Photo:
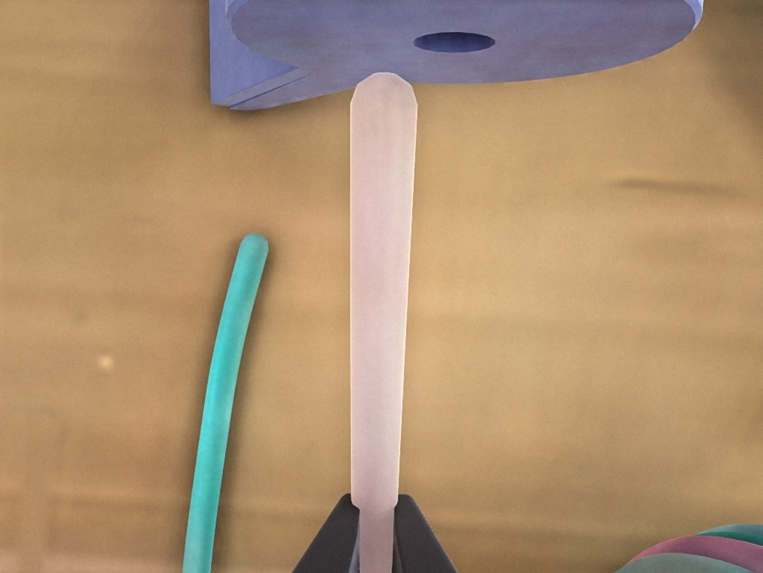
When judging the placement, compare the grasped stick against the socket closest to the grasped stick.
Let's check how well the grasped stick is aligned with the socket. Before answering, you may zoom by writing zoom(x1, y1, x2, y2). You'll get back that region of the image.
zoom(170, 0, 520, 350)
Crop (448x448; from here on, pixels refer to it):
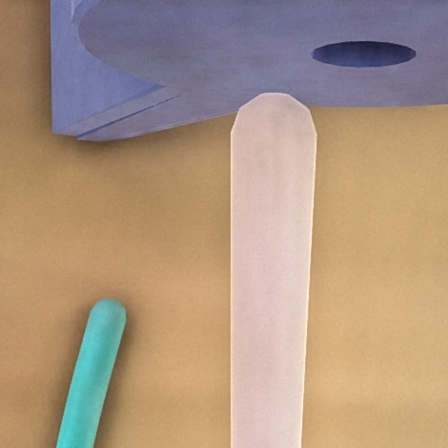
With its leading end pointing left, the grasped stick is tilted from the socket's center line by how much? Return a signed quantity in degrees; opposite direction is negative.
-1
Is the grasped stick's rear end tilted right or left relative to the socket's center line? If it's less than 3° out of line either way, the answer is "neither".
neither
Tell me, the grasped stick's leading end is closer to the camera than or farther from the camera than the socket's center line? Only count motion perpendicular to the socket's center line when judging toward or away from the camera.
Closer
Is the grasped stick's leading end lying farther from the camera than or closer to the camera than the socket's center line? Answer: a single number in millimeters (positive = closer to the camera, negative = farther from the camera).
5.2
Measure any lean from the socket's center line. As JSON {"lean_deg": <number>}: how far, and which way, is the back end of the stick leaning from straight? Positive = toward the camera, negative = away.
{"lean_deg": -22}
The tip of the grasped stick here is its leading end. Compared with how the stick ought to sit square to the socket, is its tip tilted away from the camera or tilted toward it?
Toward it
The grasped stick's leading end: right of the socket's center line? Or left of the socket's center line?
Left
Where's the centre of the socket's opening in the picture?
[363, 55]
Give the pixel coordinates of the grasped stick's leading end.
[274, 95]
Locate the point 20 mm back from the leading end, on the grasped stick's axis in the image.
[270, 303]
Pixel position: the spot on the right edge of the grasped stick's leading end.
[311, 96]
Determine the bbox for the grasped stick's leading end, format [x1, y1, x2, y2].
[238, 88, 311, 103]
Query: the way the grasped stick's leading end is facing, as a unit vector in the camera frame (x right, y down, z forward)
[0.02, -0.87, -0.50]
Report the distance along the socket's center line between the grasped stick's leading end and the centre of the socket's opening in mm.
4.7 mm
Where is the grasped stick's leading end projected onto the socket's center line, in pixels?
[361, 107]
